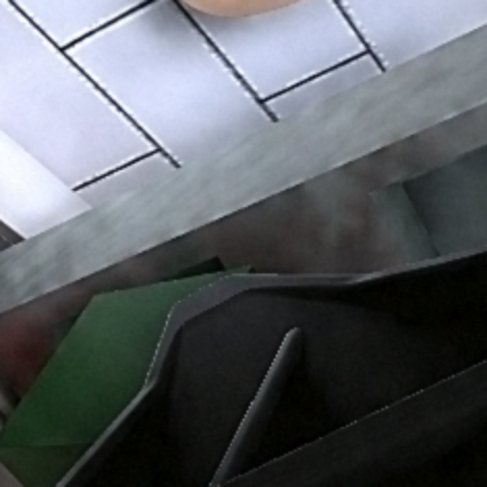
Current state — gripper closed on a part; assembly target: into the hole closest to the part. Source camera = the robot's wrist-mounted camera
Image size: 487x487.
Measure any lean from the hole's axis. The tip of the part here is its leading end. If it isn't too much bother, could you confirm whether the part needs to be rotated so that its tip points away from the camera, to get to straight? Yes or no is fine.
Yes
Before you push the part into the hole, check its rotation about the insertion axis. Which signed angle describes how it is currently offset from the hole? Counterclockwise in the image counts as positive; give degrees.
-2°
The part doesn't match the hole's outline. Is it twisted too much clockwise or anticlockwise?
clockwise
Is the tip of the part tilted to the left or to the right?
The tip is tilted to the right.
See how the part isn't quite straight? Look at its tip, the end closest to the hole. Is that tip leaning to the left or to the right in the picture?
Right
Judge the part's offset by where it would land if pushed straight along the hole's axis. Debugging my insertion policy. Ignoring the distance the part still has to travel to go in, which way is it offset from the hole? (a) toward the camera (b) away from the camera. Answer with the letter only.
a
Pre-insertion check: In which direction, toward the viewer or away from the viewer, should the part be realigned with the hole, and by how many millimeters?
Away from the viewer, 21.7 mm
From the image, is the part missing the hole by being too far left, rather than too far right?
No
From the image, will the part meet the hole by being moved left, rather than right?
Yes
